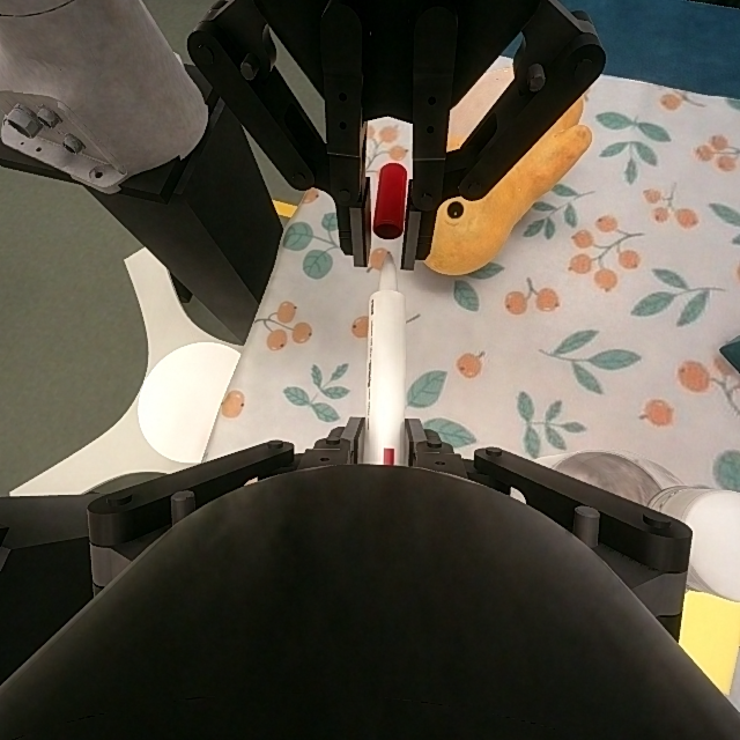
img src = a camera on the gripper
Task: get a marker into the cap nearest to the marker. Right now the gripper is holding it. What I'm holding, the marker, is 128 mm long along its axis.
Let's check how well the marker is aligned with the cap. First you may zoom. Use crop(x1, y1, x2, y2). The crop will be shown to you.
crop(320, 190, 440, 310)
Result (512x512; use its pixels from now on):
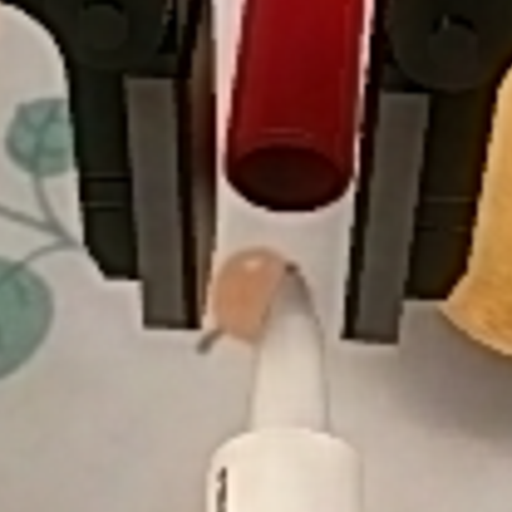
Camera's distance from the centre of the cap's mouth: 22.4 cm
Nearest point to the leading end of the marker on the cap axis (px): [277, 279]
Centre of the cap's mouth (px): [287, 179]

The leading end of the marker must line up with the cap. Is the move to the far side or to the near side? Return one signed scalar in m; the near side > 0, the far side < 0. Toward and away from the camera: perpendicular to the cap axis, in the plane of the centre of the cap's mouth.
0.000

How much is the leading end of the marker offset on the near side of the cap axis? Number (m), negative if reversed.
0.000

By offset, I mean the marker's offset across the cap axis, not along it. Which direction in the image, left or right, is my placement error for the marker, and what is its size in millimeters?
Right, 2 mm

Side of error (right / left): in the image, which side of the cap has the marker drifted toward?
Right
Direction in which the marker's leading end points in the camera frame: [0.04, -0.93, 0.35]
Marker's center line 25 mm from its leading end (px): [287, 460]

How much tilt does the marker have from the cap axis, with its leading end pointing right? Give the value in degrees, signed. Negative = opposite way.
-3

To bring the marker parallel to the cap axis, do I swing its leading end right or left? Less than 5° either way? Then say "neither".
neither

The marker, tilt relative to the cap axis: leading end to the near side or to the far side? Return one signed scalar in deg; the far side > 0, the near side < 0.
+5
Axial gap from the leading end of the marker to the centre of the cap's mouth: 0.014 m
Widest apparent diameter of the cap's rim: 111 px
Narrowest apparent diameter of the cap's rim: 66 px
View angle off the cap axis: 56°
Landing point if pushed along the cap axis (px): [300, 180]
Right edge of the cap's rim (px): [342, 184]
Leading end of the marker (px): [291, 280]
